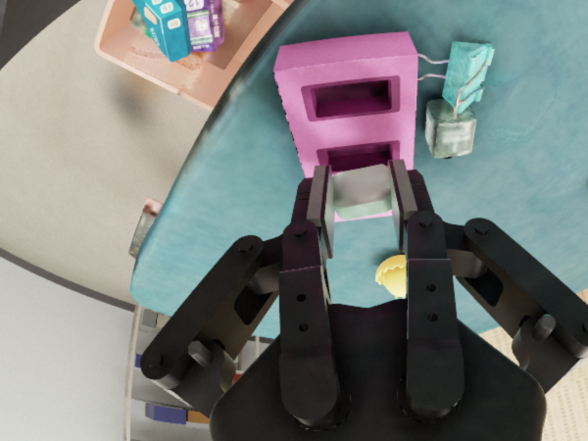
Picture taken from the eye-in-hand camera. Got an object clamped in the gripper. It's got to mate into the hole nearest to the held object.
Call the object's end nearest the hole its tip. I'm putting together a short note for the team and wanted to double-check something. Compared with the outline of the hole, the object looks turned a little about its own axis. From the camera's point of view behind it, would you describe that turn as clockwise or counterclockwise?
Counterclockwise

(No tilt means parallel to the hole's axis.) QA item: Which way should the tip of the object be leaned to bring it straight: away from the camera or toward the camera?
The tip should be leaned 2° toward the camera.

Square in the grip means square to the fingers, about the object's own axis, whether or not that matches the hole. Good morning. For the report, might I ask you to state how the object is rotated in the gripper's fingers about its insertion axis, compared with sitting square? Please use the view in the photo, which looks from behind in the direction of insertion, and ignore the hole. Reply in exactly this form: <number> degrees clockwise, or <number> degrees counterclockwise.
9 degrees counterclockwise

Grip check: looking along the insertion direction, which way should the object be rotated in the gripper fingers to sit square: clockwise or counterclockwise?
Clockwise

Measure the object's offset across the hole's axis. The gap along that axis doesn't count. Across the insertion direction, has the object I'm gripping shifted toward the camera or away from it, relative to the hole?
It has shifted away from the camera.
